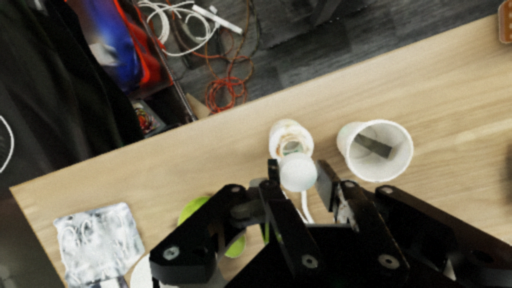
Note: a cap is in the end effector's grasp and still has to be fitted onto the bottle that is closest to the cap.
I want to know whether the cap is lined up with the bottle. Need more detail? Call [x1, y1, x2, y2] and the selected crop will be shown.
[240, 120, 340, 220]
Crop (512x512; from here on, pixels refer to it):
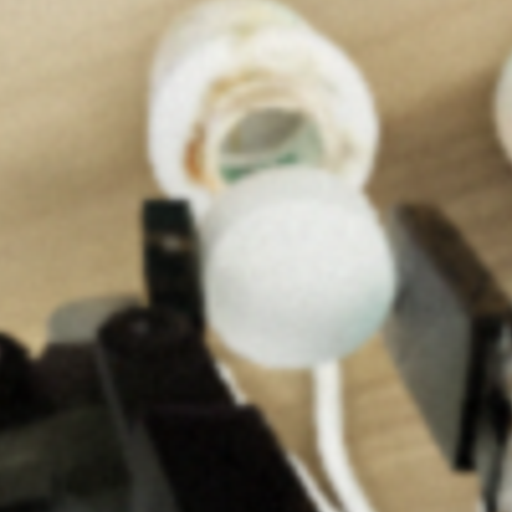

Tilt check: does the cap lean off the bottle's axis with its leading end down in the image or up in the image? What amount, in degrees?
up, 10.8°

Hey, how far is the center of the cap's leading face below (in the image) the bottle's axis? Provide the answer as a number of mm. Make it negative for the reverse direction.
5.9

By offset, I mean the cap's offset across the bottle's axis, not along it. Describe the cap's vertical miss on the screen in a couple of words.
Too far down

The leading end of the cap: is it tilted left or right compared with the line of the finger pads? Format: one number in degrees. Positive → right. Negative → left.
1.3

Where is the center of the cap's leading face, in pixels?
(286, 249)

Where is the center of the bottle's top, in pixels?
(274, 163)

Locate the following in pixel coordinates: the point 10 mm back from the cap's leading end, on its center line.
(297, 284)

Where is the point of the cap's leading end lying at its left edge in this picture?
(192, 249)

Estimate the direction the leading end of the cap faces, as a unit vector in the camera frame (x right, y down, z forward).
[0.02, -0.38, 0.93]

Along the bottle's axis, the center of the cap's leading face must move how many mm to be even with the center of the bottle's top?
Hard to tell when looking along the axis: roughly 16 to 37 mm. A side view would help.

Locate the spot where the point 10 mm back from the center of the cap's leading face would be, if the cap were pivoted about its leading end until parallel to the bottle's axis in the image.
(294, 272)

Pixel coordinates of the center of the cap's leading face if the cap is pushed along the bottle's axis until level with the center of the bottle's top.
(269, 197)
